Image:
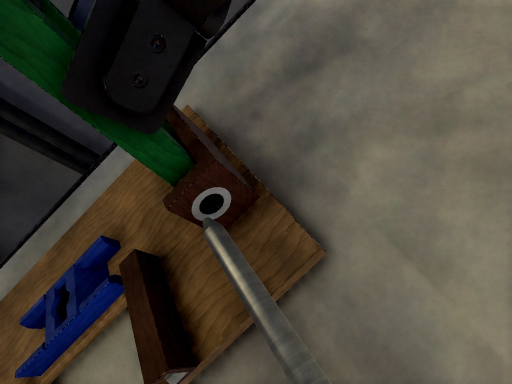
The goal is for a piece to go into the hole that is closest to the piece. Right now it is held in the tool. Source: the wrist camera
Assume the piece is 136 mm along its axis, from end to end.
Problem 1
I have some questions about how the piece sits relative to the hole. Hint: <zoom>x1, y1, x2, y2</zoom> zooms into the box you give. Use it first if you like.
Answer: <zoom>110, 150, 240, 280</zoom>
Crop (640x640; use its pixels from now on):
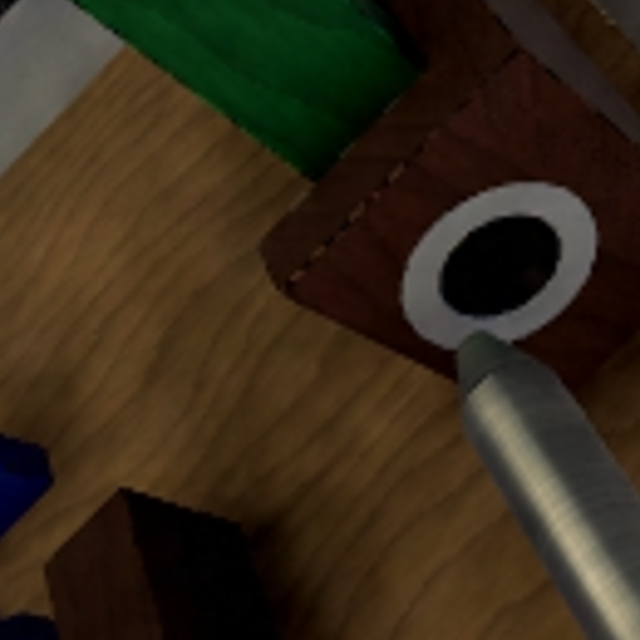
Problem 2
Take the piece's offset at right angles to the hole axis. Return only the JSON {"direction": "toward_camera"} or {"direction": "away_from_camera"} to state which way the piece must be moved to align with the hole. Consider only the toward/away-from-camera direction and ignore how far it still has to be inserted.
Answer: {"direction": "away_from_camera"}
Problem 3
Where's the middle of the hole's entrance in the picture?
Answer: x=501, y=268
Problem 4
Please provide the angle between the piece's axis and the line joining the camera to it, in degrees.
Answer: 48
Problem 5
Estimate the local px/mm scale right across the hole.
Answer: 10.0
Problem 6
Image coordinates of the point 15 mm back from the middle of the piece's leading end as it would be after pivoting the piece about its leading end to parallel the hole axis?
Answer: x=545, y=462
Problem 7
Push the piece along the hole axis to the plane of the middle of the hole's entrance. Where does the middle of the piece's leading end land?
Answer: x=417, y=251
